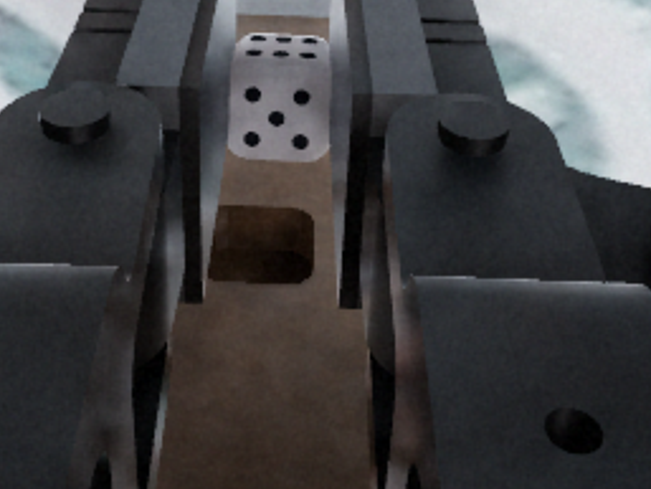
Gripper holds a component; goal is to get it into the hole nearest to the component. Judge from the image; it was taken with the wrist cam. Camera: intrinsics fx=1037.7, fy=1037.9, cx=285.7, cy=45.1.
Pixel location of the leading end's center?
[279, 144]
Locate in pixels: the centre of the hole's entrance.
[256, 242]
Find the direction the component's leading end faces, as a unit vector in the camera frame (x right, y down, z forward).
[-0.03, 0.93, 0.36]
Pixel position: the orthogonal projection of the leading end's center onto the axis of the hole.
[258, 144]
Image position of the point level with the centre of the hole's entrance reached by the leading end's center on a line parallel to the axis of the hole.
[276, 242]
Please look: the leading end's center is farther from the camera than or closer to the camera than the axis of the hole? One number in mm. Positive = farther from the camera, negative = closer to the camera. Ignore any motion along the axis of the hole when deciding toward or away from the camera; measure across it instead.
0.1
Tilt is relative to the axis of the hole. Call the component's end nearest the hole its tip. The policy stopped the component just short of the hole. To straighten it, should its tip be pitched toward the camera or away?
Its tip should be pitched away from the camera.
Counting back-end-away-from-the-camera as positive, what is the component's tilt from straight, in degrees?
9 degrees
